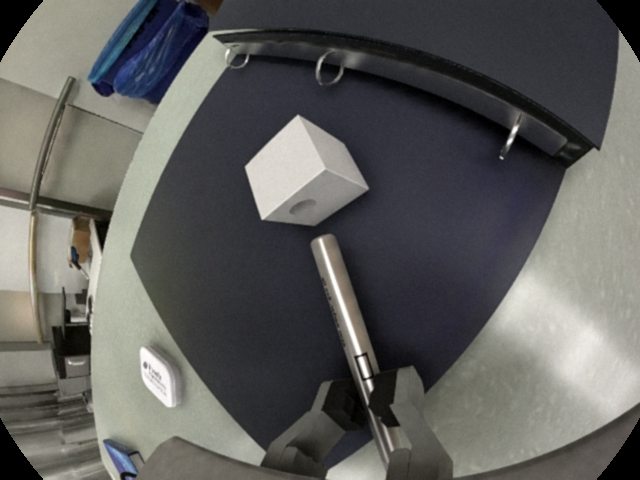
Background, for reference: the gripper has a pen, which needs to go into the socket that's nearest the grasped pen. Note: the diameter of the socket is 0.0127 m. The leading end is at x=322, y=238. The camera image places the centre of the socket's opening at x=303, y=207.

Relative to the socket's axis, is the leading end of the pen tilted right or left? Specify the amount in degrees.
Right, 5°

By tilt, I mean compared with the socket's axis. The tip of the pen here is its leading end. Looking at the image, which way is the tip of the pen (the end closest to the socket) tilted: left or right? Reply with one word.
right

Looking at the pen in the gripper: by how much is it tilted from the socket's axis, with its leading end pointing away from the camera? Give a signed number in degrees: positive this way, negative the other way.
0
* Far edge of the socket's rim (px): x=305, y=212
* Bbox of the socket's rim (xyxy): [289, 199, 316, 214]
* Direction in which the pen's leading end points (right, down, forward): [-0.30, -0.91, 0.28]
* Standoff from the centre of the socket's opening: 17.4 mm
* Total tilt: 5°
